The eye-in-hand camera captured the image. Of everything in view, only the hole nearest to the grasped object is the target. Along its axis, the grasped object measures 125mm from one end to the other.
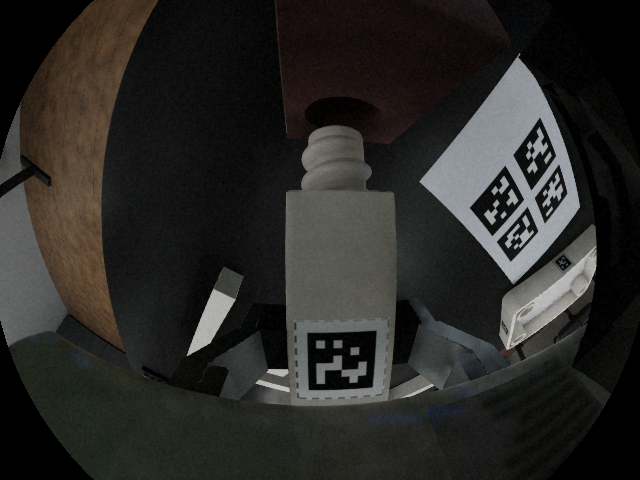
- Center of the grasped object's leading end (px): [335, 138]
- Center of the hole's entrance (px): [343, 115]
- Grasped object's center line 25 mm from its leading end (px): [337, 201]
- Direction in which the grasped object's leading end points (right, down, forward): [-0.01, -1.00, 0.07]
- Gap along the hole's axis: 4.0 mm
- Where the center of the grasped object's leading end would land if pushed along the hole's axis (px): [335, 129]
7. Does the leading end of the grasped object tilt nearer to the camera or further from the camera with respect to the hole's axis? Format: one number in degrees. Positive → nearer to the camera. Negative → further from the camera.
-7
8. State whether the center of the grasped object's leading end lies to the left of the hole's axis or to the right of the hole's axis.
Left
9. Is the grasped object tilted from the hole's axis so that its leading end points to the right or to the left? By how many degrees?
1° left
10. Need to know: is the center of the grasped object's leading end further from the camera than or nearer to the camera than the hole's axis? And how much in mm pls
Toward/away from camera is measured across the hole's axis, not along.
11.7 mm further
